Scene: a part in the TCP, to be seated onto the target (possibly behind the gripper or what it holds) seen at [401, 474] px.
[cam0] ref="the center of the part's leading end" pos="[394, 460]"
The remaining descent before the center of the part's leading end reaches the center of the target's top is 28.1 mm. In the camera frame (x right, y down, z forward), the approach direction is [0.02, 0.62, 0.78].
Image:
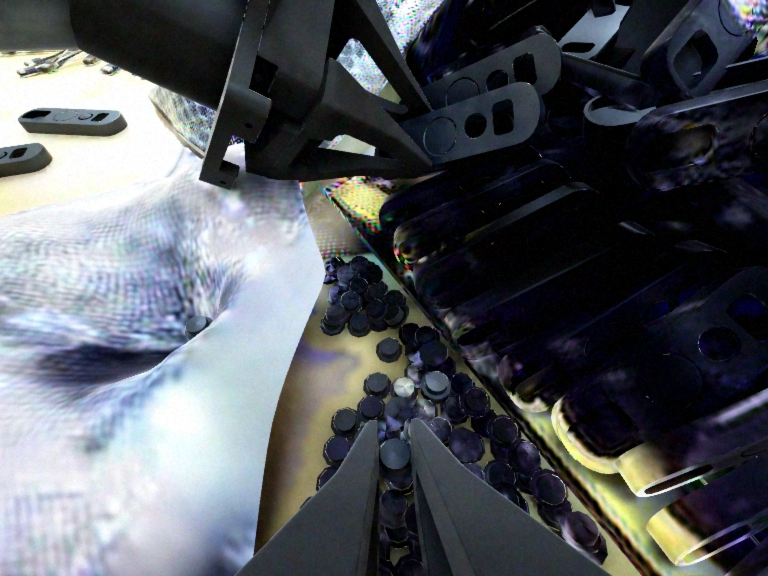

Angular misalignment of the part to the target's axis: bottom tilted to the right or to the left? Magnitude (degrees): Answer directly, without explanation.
1° left
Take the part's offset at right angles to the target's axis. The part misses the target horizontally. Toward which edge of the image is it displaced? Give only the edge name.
left
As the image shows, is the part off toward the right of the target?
No
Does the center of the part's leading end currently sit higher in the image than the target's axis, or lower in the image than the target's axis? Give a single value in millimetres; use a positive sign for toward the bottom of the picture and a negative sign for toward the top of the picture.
1.7
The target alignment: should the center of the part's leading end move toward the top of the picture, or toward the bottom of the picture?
Up
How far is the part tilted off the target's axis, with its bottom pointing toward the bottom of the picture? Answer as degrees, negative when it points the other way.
10
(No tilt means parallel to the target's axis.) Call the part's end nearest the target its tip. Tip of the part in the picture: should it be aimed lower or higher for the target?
higher
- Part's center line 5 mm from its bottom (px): [395, 453]
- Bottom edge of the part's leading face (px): [395, 483]
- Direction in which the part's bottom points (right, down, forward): [0.00, 0.76, 0.66]
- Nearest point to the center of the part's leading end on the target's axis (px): [403, 454]
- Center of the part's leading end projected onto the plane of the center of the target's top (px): [394, 479]
